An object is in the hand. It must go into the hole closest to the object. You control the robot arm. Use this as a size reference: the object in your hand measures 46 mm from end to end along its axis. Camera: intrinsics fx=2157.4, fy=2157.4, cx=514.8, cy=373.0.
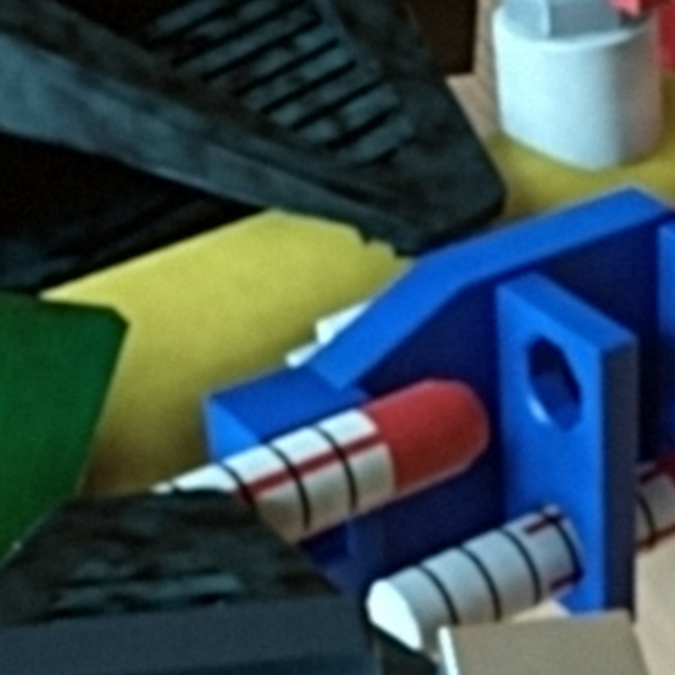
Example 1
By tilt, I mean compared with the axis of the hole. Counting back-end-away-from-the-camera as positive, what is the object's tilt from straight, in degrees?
-3.3 degrees

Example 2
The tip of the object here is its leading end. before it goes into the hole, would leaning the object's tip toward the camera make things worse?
no

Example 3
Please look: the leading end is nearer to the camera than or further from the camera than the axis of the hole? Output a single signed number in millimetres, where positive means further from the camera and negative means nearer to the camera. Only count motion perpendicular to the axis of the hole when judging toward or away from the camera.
-3

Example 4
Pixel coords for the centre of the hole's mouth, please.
(551,384)

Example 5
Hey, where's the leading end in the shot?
(469,416)

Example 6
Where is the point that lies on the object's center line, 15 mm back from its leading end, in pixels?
(339,469)

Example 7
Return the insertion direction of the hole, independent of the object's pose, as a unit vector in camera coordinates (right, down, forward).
[0.82, -0.33, 0.47]

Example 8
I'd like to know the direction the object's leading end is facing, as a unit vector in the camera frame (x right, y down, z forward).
[0.79, -0.32, 0.52]

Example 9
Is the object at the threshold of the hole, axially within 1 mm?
No

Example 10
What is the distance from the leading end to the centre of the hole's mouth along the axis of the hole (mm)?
11

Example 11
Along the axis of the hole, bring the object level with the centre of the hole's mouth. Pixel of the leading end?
(564,377)
